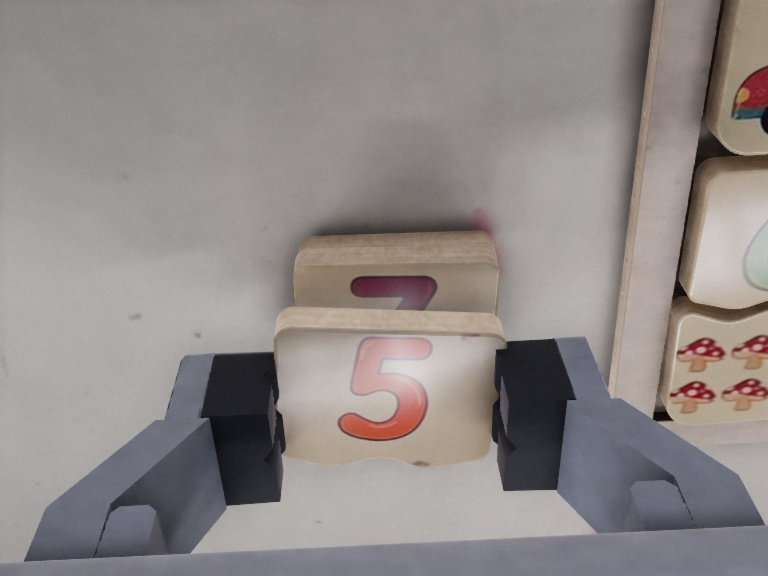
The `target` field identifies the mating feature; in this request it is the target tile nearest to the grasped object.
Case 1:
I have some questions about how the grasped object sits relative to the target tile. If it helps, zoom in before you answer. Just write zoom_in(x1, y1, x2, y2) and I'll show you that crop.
zoom_in(210, 120, 590, 500)
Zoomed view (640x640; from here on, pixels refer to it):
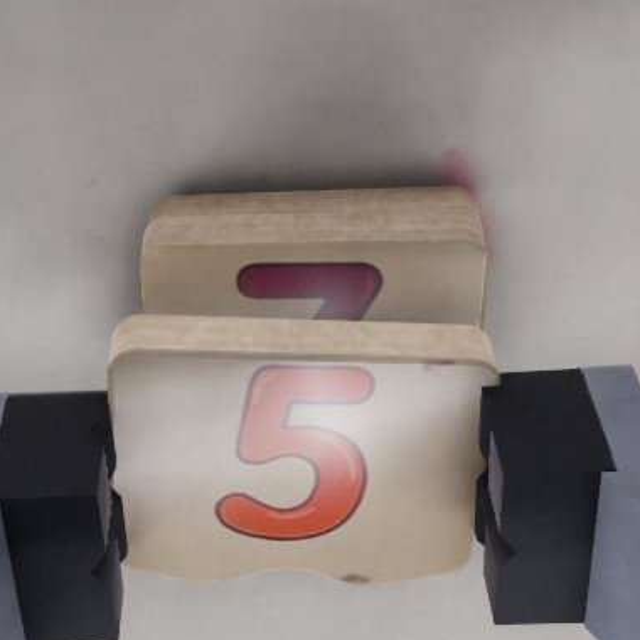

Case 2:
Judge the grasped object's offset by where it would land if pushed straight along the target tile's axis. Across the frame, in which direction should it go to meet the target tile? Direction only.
right

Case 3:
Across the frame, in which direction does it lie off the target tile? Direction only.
left

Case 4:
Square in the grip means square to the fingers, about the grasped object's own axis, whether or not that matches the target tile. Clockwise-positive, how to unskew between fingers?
-5.4°

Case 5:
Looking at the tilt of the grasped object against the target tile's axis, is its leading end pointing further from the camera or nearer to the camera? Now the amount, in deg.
0.6° further

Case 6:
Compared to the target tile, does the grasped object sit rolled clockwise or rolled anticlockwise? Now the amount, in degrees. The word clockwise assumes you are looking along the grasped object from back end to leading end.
3.8° clockwise
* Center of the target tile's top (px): [314, 355]
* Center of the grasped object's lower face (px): [295, 437]
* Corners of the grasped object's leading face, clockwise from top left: [111, 312], [495, 324], [457, 548], [114, 541]
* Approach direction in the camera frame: [-0.03, -0.55, 0.84]
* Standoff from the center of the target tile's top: 13.4 mm
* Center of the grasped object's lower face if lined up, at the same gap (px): [320, 436]
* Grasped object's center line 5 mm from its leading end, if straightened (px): [297, 471]
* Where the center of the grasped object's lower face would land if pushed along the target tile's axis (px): [292, 356]
